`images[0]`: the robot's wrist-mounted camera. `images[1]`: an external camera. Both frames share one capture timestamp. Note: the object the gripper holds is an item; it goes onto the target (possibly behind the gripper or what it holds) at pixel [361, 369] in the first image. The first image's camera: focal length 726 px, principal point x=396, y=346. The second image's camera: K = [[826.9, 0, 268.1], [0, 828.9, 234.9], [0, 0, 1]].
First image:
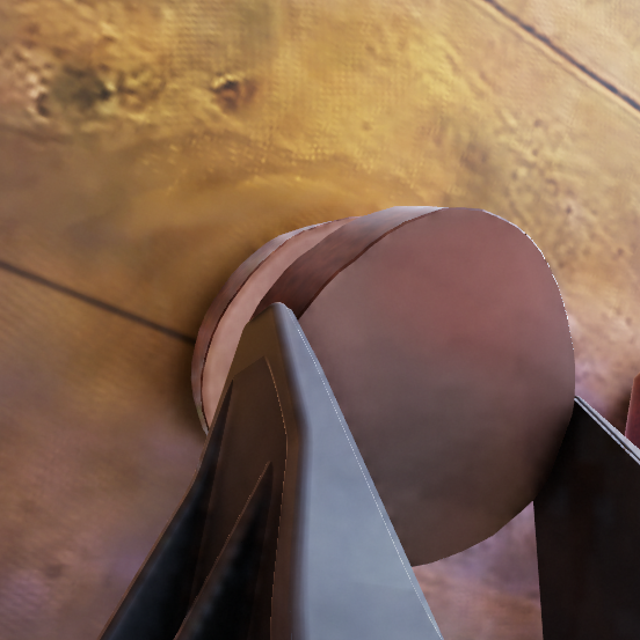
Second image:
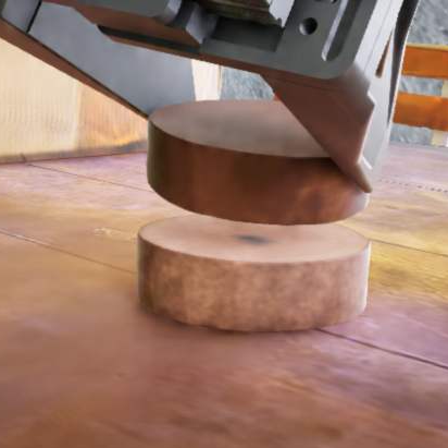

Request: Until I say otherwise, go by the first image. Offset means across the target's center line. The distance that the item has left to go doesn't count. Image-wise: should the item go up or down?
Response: Down

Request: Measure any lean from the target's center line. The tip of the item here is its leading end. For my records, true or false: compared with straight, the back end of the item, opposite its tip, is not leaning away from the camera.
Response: False

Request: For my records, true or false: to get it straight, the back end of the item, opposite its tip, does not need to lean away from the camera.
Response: True

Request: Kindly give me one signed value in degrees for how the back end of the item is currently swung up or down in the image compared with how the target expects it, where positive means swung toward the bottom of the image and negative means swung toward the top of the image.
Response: +6°
